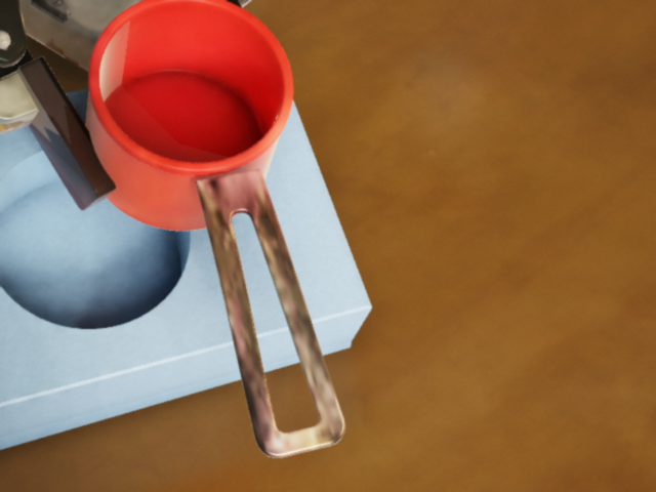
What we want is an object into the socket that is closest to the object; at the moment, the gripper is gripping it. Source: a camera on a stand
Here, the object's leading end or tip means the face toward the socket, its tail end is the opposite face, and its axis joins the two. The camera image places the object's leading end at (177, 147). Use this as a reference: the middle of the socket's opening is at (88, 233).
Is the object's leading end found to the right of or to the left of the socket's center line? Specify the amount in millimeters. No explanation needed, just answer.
Right, 19.2 mm
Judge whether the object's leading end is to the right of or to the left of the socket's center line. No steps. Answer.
Right
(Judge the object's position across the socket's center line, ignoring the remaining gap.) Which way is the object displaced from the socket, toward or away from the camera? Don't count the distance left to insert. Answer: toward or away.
away
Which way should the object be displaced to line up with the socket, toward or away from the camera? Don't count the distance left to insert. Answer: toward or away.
toward
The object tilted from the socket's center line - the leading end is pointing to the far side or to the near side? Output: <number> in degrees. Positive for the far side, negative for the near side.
1
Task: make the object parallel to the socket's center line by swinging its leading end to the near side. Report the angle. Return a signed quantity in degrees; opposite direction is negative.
1
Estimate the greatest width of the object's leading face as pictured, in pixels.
187 px
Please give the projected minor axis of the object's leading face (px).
163 px
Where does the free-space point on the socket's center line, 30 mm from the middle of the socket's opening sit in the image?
(94, 182)
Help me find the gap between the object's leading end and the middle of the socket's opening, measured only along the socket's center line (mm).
13.6 mm
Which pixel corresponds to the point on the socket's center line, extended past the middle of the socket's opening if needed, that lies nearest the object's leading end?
(91, 211)
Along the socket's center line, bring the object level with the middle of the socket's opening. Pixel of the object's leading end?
(172, 170)
